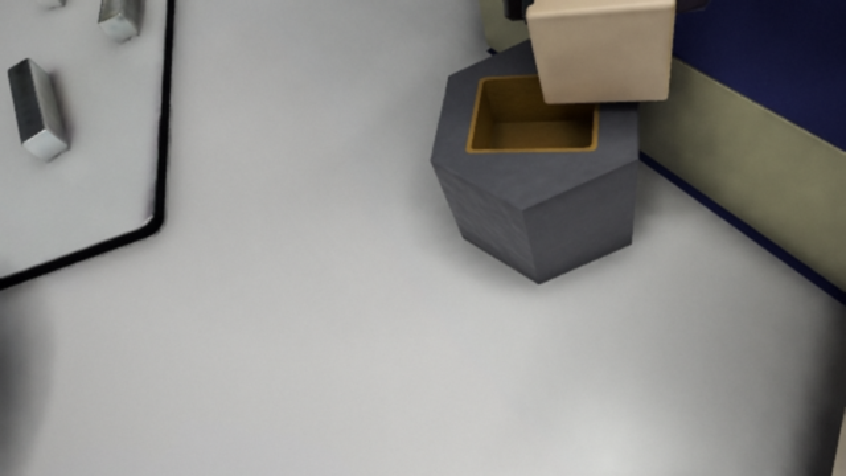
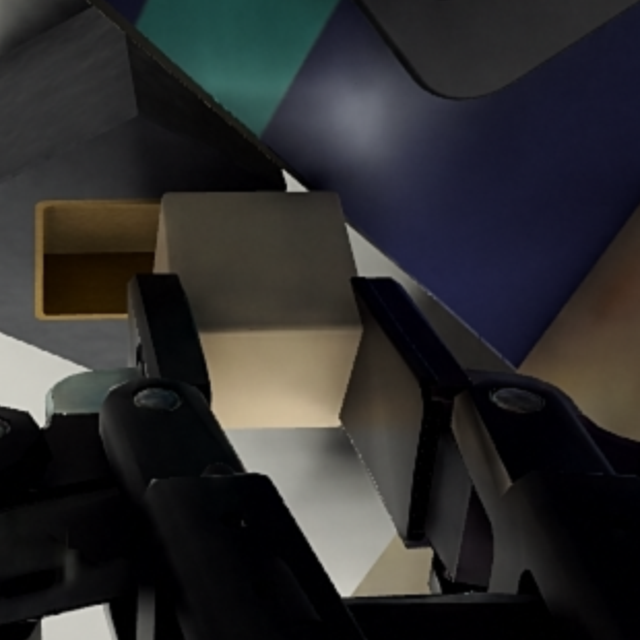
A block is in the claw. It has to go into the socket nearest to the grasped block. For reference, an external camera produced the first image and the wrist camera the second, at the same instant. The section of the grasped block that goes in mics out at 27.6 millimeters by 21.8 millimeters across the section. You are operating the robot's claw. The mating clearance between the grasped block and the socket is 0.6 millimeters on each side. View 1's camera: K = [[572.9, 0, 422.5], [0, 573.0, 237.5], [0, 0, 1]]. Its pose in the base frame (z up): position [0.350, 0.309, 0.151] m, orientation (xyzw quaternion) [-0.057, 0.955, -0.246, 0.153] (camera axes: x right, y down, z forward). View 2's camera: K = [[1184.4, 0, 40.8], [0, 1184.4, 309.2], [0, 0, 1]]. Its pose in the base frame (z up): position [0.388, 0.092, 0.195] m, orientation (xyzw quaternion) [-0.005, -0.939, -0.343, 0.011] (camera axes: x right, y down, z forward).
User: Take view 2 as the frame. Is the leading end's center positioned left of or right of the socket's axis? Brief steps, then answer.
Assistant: Leading end at x=240, y=242, socket at x=129, y=261
Gap along the axis ≈ 5.9 mm
Pushed straight in, it lands at x=235, y=220
Its miss has a component of 111.7 px right
Scale that way ≈ 6.16 px/mm
Offset = 111.7 / 6.16 = 18.1 mm
=> right
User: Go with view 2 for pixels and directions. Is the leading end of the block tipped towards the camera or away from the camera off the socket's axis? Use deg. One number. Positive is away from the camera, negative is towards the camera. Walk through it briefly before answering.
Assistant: If it were straight, the block would be seen about 38° from end-on
It's seen about 44° from end-on
Its back end leans 44 - 38 = 6° away from the camera, so its leading end points towards the camera
=> -6
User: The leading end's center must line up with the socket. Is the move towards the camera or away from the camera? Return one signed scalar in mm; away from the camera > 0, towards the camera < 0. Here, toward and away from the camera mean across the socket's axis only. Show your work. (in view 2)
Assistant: View 2: leading end at x=240, y=242, socket at x=129, y=261
View 1: leading end at x=606, y=65, socket at x=533, y=111
Let g be the gap along the axis, d the offset away from view 2's camera, and s the offset to the right in view 2
s ≈ 18.1 mm
In view 2 it looks -0.7 mm out along the axis: 0.62 g + 0.78 d - 0.06 s = -0.7
In view 1 it looks 7.2 mm out along the axis: 0.67 g - 0.74 d + 0.01 s = 7.2
Solving: g = 5.9 mm, d = -4.2 mm
=> 4.2
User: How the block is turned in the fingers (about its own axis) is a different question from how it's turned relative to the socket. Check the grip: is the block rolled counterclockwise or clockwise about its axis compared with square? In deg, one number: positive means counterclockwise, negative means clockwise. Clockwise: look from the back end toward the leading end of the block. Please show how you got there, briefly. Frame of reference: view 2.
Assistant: Across its leading end, its midline runs from x=155, y=243 to x=325, y=241
Square in the fingers, that would run from x=155, y=244 to x=325, y=240
So it's rolled about 1° clockwise
=> -1
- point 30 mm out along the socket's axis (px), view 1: x=518, y=12
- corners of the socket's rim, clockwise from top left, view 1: x=483, y=80, x=596, y=73, x=592, y=147, x=470, y=149
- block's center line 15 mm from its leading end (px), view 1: x=606, y=19
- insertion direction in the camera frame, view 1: [0.26, 0.49, 0.83]
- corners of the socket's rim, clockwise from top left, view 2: x=42, y=205, x=222, y=202, x=209, y=312, x=42, y=315
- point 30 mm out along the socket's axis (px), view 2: x=145, y=386
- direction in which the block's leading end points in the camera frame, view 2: [-0.03, -0.72, 0.70]
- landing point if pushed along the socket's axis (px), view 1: x=606, y=83
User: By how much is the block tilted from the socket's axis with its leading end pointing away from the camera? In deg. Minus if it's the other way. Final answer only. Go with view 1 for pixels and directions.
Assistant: 6
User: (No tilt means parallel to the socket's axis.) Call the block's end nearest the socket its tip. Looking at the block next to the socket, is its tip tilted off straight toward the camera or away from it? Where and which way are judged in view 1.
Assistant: Its tip is tilted off away from the camera.
